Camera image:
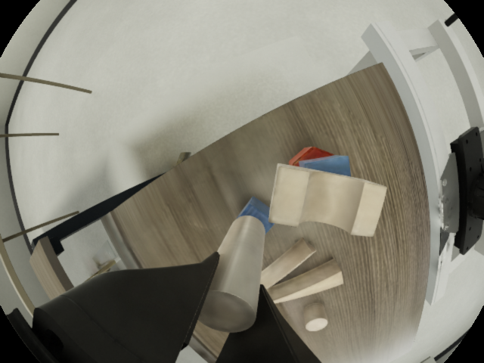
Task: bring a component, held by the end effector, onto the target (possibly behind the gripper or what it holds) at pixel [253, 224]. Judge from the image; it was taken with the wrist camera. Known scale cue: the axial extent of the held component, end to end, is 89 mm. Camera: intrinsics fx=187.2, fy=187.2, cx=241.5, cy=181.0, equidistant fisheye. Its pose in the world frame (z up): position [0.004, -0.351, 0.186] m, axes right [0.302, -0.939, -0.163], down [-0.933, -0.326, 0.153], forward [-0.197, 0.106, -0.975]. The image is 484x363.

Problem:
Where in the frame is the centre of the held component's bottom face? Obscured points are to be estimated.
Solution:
(247, 231)

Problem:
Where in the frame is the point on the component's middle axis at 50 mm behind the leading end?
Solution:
(237, 265)

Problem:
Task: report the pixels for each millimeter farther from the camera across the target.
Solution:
1.0

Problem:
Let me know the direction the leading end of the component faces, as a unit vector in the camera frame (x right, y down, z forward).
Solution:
[0.15, -0.16, 0.98]

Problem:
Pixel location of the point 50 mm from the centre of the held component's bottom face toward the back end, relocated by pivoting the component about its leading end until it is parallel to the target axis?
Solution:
(236, 265)

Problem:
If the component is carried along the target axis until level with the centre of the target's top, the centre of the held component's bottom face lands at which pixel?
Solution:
(249, 225)

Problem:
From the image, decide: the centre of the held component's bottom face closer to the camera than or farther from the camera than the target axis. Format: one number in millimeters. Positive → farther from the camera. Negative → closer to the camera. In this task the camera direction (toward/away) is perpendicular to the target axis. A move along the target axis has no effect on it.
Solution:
1.6

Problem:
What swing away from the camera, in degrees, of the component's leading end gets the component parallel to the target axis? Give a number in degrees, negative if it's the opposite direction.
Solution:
0

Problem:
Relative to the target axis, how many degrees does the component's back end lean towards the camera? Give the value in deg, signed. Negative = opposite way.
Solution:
0

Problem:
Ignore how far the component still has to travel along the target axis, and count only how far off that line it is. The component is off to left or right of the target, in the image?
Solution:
Left

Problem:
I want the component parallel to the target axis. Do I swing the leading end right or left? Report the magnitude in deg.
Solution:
Right, 1°

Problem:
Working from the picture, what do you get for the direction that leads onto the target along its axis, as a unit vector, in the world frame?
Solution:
[0.00, 0.00, -1.00]

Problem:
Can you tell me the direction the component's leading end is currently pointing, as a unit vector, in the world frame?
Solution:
[0.01, 0.01, -1.00]

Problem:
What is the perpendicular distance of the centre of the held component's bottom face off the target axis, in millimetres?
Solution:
3.4 mm
